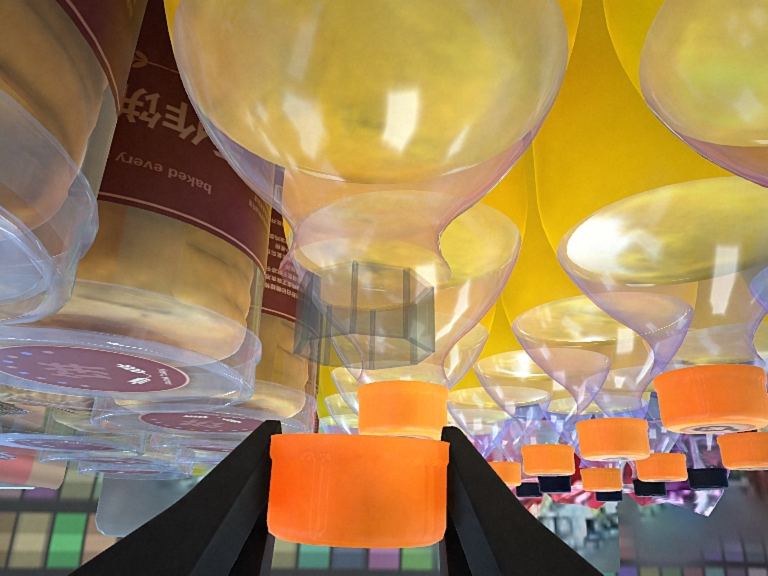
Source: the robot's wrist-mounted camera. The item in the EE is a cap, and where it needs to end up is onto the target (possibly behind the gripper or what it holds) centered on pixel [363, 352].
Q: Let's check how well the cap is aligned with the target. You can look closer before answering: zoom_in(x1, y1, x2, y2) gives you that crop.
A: zoom_in(230, 266, 540, 576)
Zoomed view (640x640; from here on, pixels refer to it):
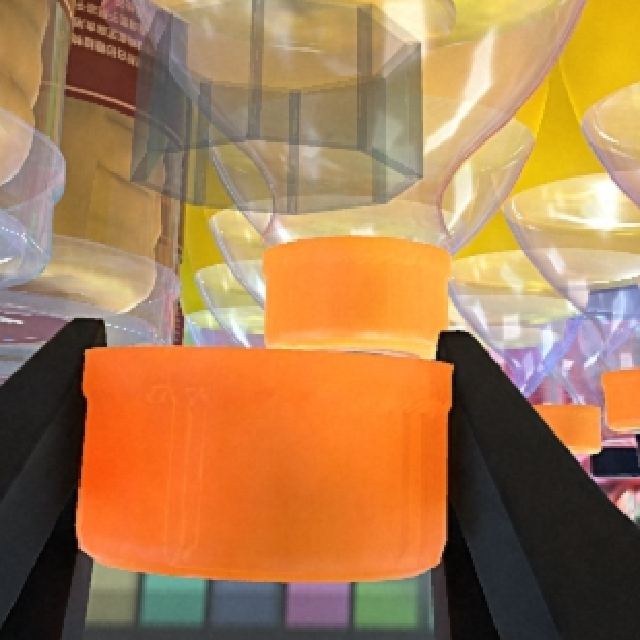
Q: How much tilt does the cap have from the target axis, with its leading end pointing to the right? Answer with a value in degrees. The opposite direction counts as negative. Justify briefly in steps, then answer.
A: Leading end at [270, 360]
10 mm back along its center line: [264, 483]
If it were straight, that would be at [266, 483]
The difference has a component of 2.3 px to the left
At about 12.04 px/mm, that's 2.3 / 12.04 = 0.2 mm
Its tail end leans asin(0.2 / 10) = 1° that way, so its leading end points to the right
Final answer: 1
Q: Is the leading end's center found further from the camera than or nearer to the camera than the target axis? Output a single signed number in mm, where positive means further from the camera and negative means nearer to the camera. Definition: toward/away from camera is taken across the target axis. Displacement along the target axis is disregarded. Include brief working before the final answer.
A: Leading end at [270, 360], target at [274, 179]
Gap along the axis ≈ 15.5 mm
Pushed straight on, it lands at [275, 185]
Its miss has a component of 6.2 px further from the camera
Scale that way ≈ 2.96 px/mm
Offset = 6.2 / 2.96 = 2.1 mm
Final answer: 2.1
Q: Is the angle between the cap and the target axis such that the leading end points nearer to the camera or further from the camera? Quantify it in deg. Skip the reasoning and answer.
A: 4° nearer
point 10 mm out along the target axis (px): [271, 292]
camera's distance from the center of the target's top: 11.0 cm
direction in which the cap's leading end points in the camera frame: [0.04, -0.95, 0.30]
